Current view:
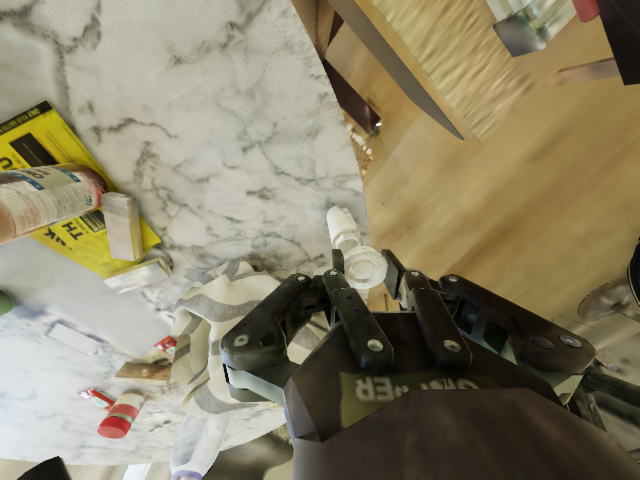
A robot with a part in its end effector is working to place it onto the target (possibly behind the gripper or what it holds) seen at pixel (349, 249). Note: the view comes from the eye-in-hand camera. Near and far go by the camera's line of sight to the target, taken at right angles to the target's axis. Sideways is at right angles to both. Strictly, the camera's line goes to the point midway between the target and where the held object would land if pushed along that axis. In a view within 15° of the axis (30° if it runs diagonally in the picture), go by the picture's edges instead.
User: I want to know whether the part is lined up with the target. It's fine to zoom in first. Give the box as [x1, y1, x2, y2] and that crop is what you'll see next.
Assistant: [290, 190, 390, 290]
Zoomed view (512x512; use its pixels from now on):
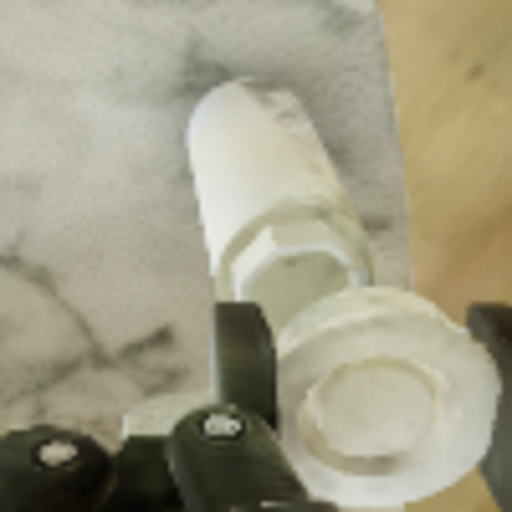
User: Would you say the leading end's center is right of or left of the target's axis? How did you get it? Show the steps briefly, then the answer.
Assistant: Leading end at [364, 364], target at [304, 302]
Gap along the axis ≈ 21.9 mm
Pushed straight on, it lands at [336, 293]
Its miss has a component of 33.7 px right
Scale that way ≈ 6.04 px/mm
Offset = 33.7 / 6.04 = 5.6 mm
So: right
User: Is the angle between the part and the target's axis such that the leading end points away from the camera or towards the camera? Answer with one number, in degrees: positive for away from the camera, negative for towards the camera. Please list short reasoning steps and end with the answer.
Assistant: If it were straight, the part would be seen about 35° from end-on
It's seen about 39° from end-on
Its back end leans 39 - 35 = 4° away from the camera, so its leading end points towards the camera
So: -4
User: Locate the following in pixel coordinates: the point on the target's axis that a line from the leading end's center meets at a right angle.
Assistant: [328, 374]
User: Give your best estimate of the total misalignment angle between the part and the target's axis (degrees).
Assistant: 7°
